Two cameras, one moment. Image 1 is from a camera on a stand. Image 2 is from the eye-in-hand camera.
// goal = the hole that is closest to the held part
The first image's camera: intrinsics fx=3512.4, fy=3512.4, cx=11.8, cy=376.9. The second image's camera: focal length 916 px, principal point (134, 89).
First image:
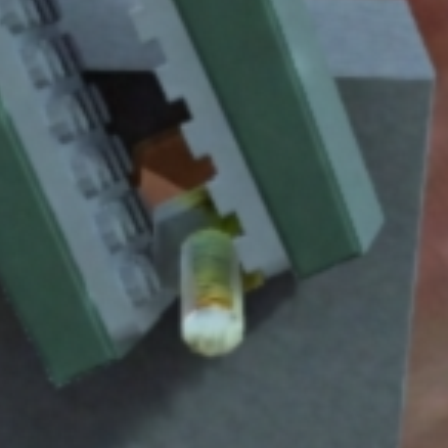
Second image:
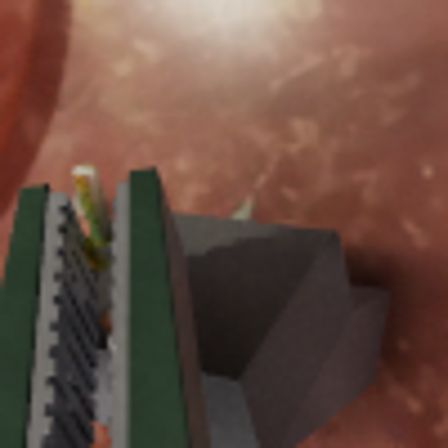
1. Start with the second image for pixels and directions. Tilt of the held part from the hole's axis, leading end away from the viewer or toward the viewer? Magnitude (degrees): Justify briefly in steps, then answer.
If it were straight, the held part would be seen about 58° from end-on
It's seen about 56° from end-on
Its tail end leans 58 - 56 = 2° toward the viewer, so its leading end points away from the viewer
Final answer: Away, 2°
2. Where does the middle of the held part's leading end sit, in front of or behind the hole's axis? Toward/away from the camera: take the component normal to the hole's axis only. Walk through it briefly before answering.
The second image: leading end at (109, 257), hole at (132, 316)
The first image: leading end at (208, 235), hole at (202, 183)
Let g be the gap along the axis, d the offset away from the second image's camera, and s the offset to the right in the second image
s ≈ -0.5 mm
In the second image it looks 10.4 mm out along the axis: 0.81 g + 0.59 d = 10.4
In the first image it looks 3.7 mm out along the axis: 0.37 g + 0.8 d + 0.47 s = 3.7
Solving: g = 14.0 mm, d = -1.5 mm
Final answer: In front
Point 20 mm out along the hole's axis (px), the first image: (223, 287)
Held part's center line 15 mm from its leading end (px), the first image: (221, 314)
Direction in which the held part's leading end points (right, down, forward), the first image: [-0.01, -0.39, 0.92]
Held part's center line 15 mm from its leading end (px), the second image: (84, 183)
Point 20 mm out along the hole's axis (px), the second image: (101, 222)
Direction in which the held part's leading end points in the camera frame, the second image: [0.26, 0.87, 0.42]
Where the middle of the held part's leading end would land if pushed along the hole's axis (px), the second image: (131, 323)
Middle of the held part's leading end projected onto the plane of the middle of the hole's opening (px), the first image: (194, 164)
